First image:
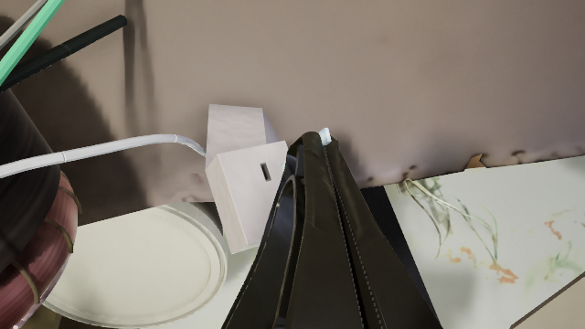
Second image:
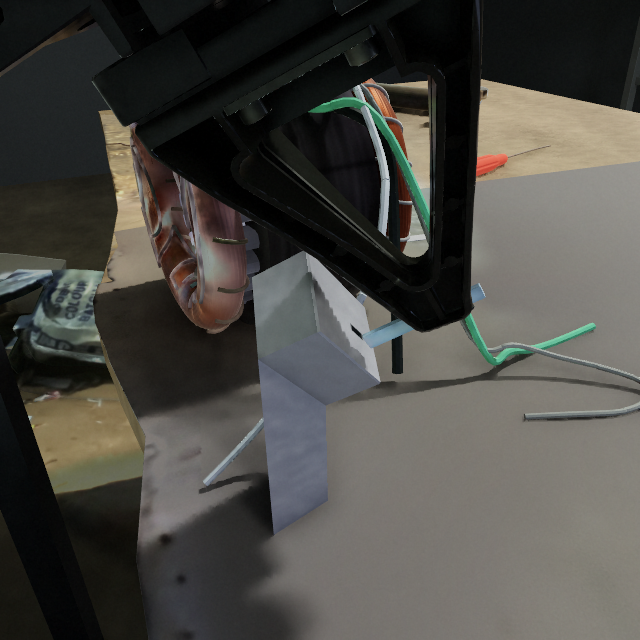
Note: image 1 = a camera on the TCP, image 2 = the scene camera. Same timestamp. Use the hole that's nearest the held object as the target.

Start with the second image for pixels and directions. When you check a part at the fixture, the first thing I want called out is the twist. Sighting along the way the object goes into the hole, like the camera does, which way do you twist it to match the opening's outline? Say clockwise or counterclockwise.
counterclockwise
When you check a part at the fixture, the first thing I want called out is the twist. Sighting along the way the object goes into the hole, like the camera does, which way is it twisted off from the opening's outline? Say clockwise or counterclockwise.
clockwise
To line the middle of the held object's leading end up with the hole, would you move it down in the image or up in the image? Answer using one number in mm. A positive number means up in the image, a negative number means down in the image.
3.3
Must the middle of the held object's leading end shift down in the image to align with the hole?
no
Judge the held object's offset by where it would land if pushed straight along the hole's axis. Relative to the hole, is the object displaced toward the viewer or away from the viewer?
Toward the viewer
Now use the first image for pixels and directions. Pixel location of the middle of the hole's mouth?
(265, 171)
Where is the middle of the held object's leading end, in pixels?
(283, 170)
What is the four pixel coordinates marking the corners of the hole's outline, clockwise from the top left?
(260, 165), (265, 163), (270, 178), (265, 180)
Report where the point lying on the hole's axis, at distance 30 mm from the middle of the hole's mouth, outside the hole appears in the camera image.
(303, 137)
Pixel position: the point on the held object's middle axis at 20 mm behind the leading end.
(309, 148)
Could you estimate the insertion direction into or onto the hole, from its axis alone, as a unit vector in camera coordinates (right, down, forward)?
[-0.40, 0.34, 0.85]
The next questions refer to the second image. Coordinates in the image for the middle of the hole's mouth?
(356, 332)
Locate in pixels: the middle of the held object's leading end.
(366, 341)
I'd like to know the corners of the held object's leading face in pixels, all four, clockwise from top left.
(361, 334), (370, 345), (370, 348), (361, 338)
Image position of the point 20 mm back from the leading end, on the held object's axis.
(438, 310)
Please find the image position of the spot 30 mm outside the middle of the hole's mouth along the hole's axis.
(463, 284)
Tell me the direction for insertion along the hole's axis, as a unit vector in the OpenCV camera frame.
[-0.85, 0.39, 0.36]
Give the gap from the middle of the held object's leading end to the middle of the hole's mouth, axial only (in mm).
2.7
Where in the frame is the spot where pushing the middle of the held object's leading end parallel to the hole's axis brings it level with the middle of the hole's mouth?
(356, 345)
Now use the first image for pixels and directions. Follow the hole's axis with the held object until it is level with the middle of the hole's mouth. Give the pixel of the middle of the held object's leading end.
(280, 173)
